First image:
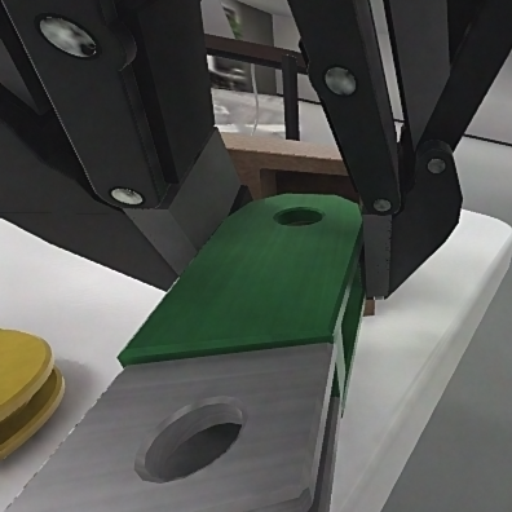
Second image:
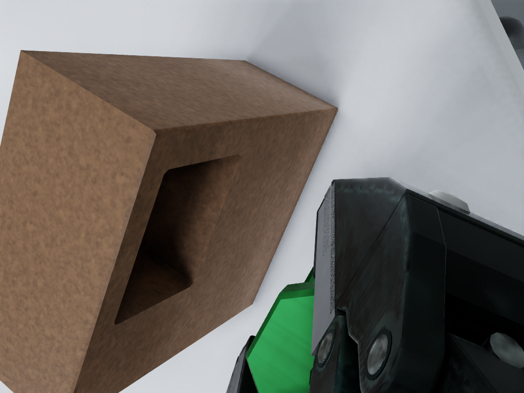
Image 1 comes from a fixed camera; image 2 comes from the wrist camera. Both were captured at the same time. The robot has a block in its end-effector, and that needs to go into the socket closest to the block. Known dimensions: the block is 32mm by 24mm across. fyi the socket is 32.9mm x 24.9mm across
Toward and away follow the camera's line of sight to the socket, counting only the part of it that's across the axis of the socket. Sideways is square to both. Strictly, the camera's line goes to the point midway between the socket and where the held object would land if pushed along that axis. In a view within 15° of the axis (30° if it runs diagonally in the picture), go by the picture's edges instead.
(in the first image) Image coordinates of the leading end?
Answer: (316, 228)
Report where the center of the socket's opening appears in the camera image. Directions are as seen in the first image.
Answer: (314, 204)
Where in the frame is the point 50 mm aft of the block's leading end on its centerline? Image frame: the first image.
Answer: (267, 350)
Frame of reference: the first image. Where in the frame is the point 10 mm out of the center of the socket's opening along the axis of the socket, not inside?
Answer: (311, 213)
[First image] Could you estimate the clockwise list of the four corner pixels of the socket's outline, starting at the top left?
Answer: (259, 167), (361, 176), (360, 234), (264, 233)
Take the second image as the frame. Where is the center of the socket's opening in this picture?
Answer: (180, 236)
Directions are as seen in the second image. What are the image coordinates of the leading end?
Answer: (289, 295)
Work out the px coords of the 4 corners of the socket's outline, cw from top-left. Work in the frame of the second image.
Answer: (165, 170), (243, 153), (192, 285), (112, 326)
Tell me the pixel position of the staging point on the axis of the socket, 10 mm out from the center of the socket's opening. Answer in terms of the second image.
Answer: (221, 263)
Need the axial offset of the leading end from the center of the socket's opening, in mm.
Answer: 25 mm
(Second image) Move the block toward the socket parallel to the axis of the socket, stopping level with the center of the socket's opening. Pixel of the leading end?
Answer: (183, 225)
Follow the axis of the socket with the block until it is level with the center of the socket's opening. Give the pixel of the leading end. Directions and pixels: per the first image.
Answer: (322, 203)
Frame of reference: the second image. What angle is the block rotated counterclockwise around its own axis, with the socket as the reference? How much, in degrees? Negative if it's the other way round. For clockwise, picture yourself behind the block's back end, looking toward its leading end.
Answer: +3.8
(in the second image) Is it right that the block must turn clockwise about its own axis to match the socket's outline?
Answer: Yes
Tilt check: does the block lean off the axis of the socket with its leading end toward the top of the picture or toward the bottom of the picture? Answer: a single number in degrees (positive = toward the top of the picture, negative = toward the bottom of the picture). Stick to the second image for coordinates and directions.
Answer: +1.2
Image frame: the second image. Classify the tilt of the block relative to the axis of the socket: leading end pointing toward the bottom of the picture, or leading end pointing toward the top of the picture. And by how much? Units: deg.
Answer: Up, 1.2°
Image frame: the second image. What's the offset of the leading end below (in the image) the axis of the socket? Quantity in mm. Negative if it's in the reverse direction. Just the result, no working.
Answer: -2
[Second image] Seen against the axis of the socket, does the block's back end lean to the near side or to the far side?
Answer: Far side
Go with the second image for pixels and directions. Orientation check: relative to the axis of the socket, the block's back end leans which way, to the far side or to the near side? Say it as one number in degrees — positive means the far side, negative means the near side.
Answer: +6.9
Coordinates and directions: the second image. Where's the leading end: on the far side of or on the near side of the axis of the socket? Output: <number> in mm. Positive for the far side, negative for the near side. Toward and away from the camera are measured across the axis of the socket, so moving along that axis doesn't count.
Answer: -2
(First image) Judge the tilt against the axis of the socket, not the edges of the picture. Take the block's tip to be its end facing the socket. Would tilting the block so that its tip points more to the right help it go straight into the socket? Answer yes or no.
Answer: no
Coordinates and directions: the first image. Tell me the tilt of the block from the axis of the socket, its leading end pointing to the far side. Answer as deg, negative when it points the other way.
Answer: -6.2
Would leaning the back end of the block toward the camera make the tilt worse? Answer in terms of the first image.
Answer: No
